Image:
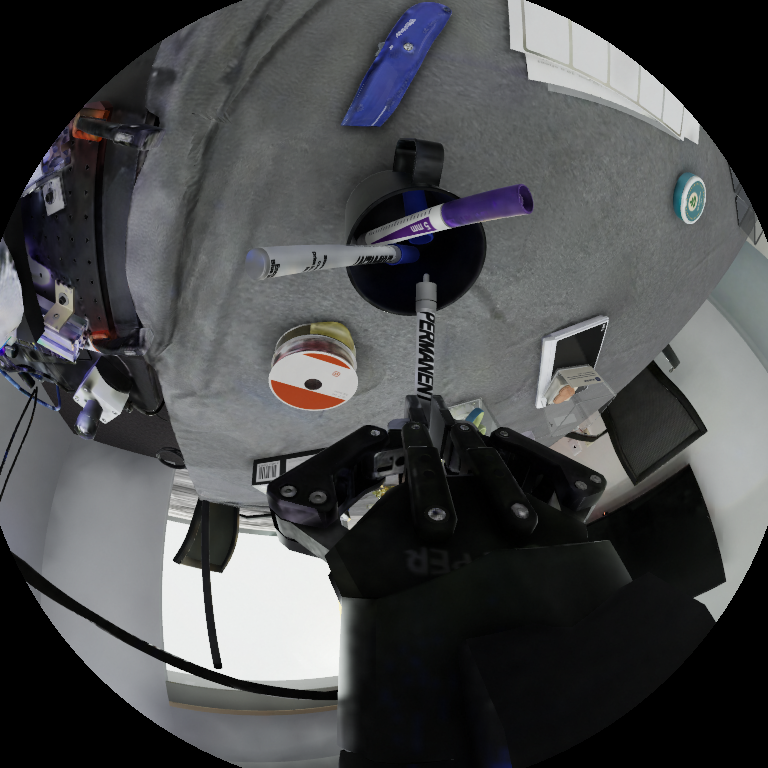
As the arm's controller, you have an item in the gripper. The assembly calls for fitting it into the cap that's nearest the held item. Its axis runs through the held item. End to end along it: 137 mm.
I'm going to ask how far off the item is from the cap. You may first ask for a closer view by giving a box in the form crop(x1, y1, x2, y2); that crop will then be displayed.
crop(330, 230, 480, 380)
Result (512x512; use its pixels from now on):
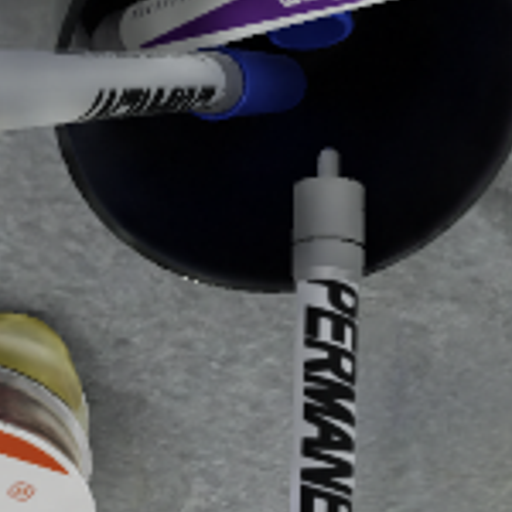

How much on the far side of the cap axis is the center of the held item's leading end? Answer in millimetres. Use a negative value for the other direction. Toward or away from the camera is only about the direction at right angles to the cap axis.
-1.6

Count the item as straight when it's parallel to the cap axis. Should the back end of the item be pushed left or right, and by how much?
Right, 7°
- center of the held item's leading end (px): x=329, y=148
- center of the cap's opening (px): x=310, y=31
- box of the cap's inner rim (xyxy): [273, 14, 346, 47]
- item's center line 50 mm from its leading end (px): x=324, y=413
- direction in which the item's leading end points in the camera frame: [0.04, -1.00, -0.03]
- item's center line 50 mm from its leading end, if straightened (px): x=359, y=413
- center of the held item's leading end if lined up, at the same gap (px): x=327, y=151
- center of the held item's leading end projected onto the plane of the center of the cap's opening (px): x=311, y=27
